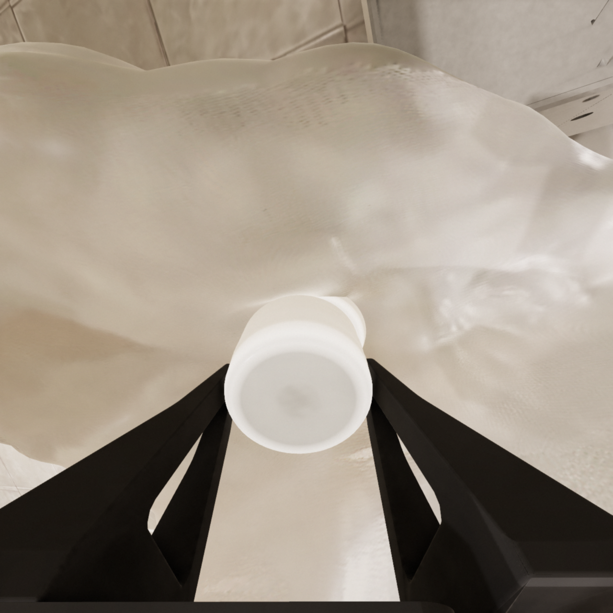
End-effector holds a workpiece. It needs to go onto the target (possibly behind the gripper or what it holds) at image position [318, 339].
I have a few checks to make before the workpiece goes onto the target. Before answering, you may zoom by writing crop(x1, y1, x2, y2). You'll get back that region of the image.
crop(150, 150, 420, 420)
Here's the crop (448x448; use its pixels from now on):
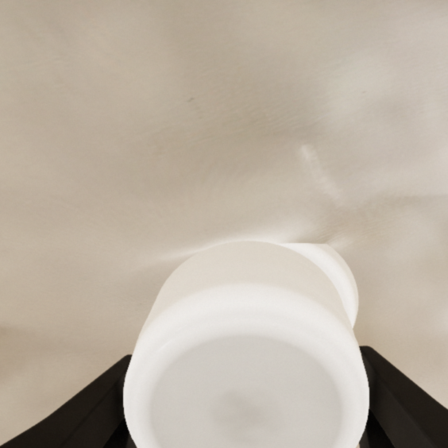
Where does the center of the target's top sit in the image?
[279, 314]
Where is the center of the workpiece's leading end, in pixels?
[249, 332]
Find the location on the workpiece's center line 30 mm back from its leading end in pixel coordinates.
[246, 404]
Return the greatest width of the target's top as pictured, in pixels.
137 px
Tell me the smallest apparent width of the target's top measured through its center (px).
122 px
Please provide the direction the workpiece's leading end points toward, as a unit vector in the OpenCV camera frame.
[0.00, -0.37, 0.93]
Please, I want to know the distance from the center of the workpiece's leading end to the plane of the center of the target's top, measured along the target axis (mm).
40 mm
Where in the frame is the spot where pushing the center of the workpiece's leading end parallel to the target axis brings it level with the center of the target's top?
[282, 286]
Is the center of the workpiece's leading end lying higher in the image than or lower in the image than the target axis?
Higher
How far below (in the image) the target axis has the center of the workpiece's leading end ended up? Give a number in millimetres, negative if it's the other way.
-11
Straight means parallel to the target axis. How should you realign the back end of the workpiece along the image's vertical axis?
Tilt it up
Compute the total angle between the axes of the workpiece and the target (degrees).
17.5 degrees
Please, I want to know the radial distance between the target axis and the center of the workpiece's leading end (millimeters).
11 mm
